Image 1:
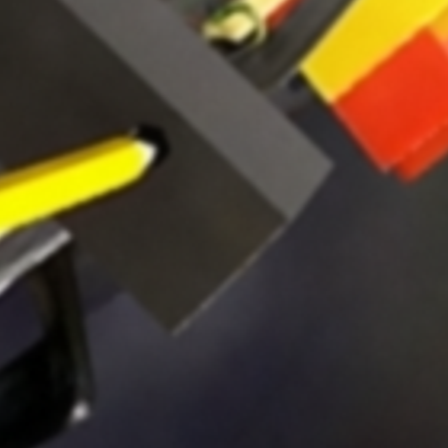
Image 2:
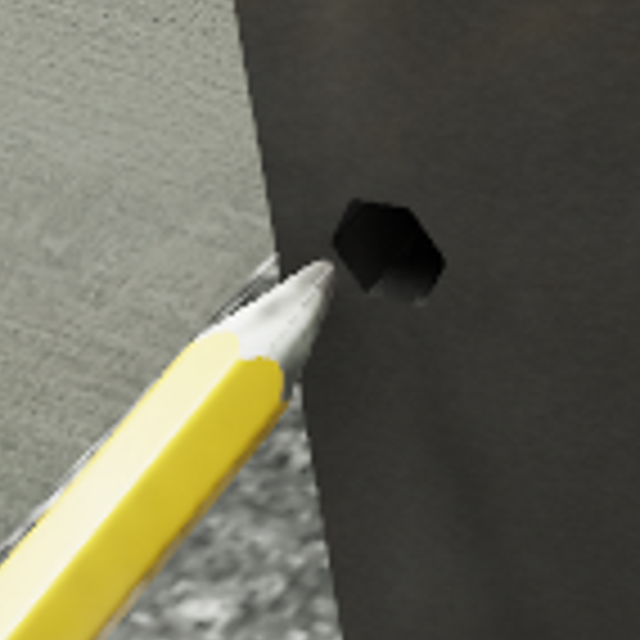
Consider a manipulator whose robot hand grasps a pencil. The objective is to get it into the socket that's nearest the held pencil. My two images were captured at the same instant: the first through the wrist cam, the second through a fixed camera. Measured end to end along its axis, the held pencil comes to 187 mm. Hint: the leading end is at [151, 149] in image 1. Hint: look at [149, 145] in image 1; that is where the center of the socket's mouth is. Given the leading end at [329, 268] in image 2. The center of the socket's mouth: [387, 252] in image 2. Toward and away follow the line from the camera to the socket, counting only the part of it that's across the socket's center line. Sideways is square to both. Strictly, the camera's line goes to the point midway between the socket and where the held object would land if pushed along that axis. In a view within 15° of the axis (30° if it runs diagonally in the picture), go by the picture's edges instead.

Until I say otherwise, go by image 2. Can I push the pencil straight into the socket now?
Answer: No. Tilt the pencil's back end 10 deg nearer to the camera, pivoting on its leading end. Shift the pencil 2.2 mm to the right. Then slide it straight in.
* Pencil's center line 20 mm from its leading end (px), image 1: [101, 168]
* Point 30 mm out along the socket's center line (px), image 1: [80, 204]
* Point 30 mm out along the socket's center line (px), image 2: [147, 535]
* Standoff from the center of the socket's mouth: 4.2 mm
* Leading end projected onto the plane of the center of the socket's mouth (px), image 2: [359, 233]
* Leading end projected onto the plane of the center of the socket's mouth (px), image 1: [159, 142]
